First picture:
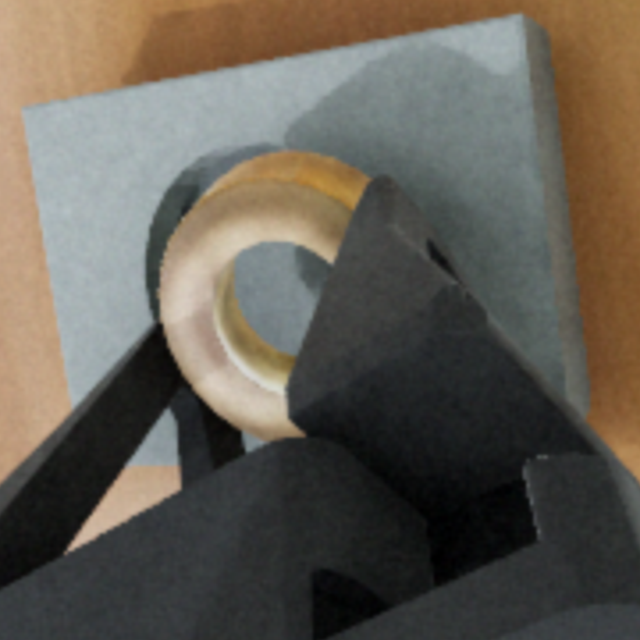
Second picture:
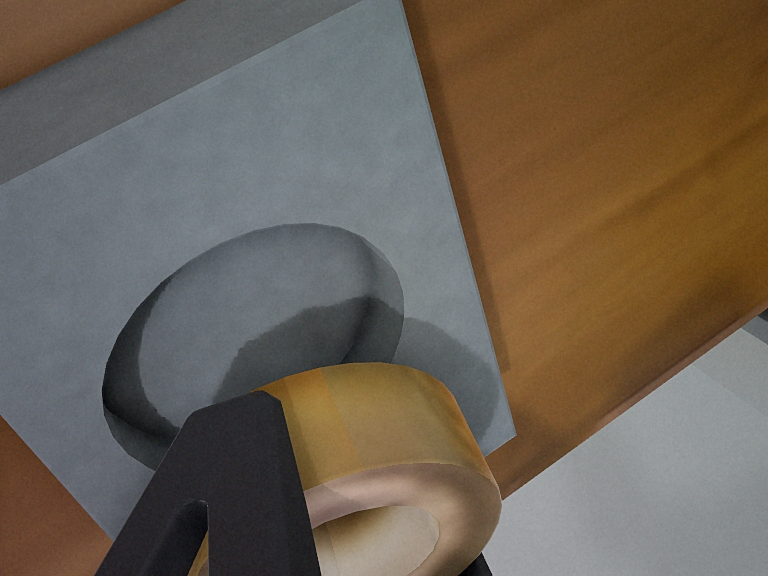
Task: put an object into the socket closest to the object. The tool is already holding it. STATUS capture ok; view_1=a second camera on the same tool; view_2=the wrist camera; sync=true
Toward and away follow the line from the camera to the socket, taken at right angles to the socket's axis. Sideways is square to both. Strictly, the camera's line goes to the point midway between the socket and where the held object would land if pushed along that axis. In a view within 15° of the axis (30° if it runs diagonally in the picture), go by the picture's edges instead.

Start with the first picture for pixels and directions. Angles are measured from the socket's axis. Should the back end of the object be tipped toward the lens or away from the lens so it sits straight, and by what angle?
Away from the lens, 4°
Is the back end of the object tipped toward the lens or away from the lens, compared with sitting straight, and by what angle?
Toward the lens, 4°
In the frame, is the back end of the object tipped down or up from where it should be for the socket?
down
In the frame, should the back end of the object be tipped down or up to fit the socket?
up
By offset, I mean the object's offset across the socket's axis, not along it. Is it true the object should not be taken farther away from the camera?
No
